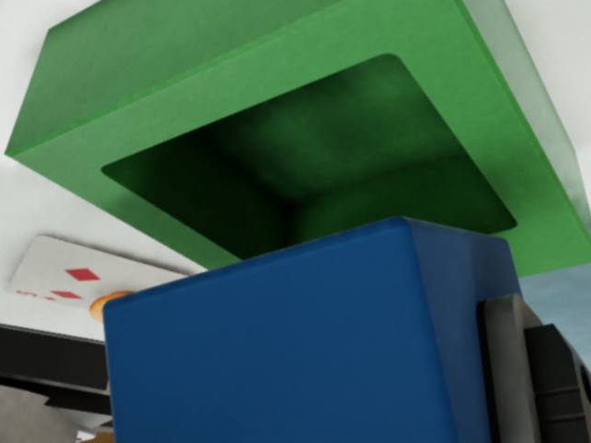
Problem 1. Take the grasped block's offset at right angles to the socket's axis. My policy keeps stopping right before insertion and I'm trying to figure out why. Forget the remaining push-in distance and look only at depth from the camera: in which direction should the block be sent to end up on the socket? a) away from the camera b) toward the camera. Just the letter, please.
b
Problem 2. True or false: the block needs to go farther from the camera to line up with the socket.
False
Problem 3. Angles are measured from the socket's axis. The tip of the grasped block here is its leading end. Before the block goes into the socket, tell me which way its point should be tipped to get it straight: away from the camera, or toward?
Away
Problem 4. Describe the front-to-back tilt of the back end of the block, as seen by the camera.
Leaning away from the camera
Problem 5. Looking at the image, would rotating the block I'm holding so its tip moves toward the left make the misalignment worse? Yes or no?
Yes
